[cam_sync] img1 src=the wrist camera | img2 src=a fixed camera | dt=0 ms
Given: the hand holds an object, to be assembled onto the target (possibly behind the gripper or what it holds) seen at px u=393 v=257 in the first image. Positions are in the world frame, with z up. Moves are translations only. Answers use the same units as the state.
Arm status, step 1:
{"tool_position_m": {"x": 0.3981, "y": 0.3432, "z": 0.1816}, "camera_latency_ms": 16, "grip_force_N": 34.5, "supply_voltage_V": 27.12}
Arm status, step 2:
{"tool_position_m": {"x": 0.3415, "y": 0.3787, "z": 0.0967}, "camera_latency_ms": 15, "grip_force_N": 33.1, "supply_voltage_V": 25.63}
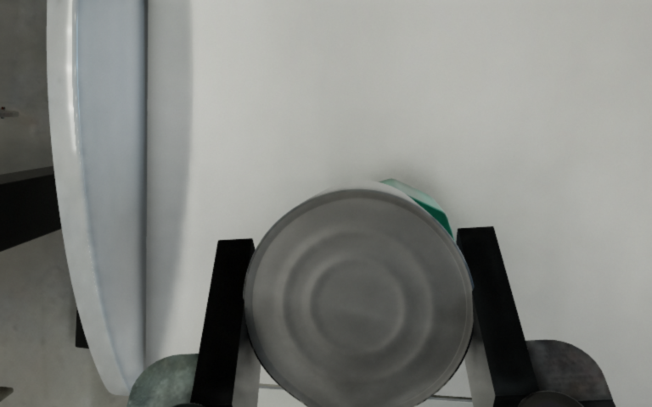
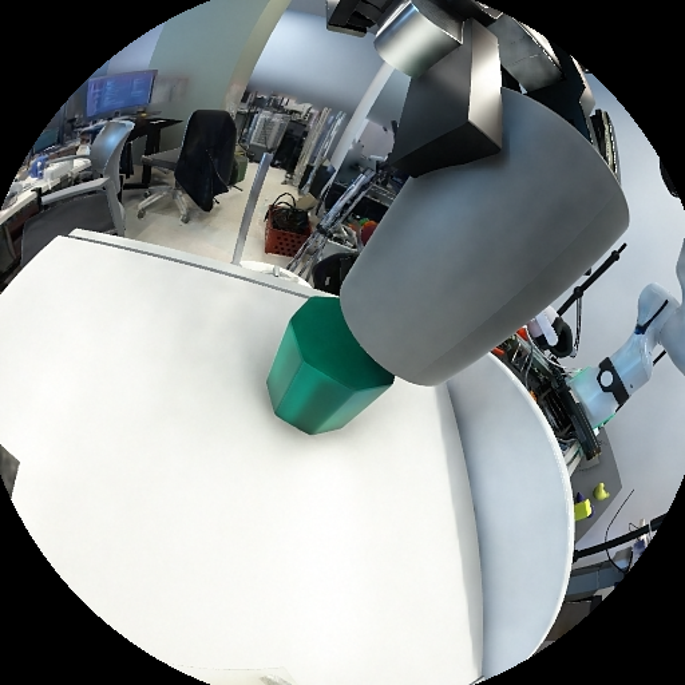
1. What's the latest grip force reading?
33.1 N
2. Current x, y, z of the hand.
{"x": 0.3415, "y": 0.3787, "z": 0.0967}
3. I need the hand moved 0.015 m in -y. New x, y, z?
{"x": 0.3415, "y": 0.3637, "z": 0.0967}
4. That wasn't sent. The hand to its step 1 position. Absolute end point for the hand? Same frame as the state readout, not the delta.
{"x": 0.3981, "y": 0.3432, "z": 0.1816}
